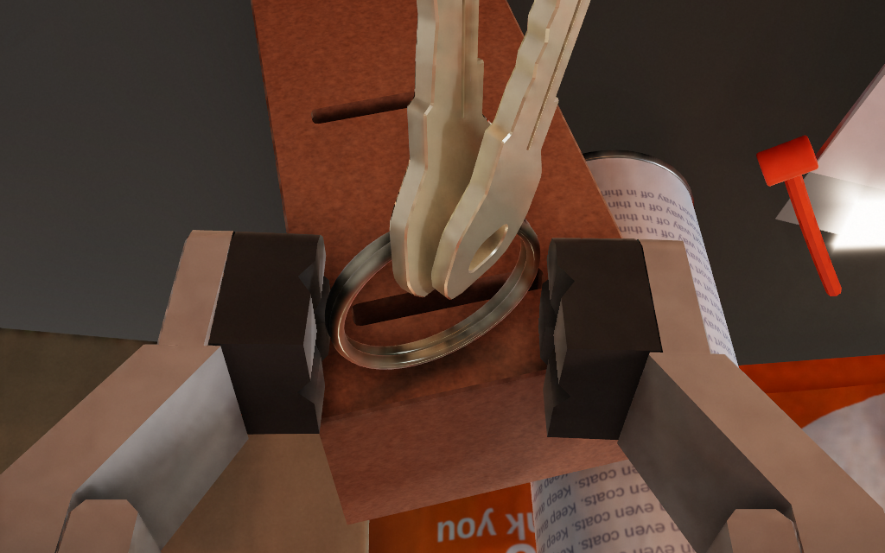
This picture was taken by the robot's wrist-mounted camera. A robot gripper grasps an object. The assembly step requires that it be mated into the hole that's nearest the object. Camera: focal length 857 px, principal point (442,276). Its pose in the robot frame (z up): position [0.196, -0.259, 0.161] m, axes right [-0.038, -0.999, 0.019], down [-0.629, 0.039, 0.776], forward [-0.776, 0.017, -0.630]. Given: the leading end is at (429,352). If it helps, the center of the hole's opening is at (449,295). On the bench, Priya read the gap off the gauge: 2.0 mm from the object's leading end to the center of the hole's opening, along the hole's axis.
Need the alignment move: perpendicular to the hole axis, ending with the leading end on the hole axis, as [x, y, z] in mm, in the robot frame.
[0.0, -2.8, -10.7]
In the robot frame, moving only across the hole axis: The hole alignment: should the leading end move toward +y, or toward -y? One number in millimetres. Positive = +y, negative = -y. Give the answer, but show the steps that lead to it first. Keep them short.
Move to the right ≈ 3.2 mm, along [0.00, -1.00, -0.04]
Move further from the camera ≈ 10.6 mm, along [0.00, 0.04, -1.00]
y: 3.2 × -1.0 + 10.6 × 0.04 = -2.8 mm
So: -2.8
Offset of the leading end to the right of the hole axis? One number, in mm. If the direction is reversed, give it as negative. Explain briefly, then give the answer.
Leading end at (429,352), hole at (449,295)
Gap along the axis ≈ 2.0 mm
Pushed straight in, it lands at (429,361)
Its miss has a component of 24.0 px to the left
Scale that way ≈ 7.43 px/mm
Offset = 24.0 / 7.43 = 3.2 mm
So: -3.2
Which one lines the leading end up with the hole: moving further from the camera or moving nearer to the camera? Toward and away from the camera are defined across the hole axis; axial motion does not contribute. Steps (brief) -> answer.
Leading end at (429,352), hole at (449,295)
Gap along the axis ≈ 2.0 mm
Pushed straight in, it lands at (429,361)
Its miss has a component of 63.9 px nearer to the camera
Scale that way ≈ 6.04 px/mm
Offset = 63.9 / 6.04 = 10.6 mm
So: further
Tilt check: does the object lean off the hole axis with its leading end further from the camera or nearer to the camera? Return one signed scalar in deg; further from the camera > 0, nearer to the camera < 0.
1
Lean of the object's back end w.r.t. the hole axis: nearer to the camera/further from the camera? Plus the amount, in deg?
1° nearer
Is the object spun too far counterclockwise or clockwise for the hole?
Counterclockwise
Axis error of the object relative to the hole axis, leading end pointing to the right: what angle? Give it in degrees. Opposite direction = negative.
-6
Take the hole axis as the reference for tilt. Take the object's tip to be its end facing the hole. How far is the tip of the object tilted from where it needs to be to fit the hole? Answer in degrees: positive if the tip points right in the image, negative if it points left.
-6°
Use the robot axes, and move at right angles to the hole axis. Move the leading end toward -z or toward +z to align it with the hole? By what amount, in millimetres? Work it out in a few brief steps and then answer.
Move to the right ≈ 3.2 mm, along [0.00, -1.00, -0.04]
Move further from the camera ≈ 10.6 mm, along [0.00, 0.04, -1.00]
z: 3.2 × -0.04 + 10.6 × -1.0 = -10.7 mm
So: 10.7 mm -z
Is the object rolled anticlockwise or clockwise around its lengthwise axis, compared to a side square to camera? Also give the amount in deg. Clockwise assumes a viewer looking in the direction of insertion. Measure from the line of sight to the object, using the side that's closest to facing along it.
29° anticlockwise
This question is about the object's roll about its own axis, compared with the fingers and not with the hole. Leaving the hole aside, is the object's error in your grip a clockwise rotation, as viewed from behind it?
No
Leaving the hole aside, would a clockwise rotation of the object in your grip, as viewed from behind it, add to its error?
No
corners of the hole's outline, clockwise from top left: (349,304), (539,265), (548,287), (354,327)
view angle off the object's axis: 33°
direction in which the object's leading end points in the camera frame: [-0.06, 0.62, 0.78]
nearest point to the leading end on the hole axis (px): (449,287)
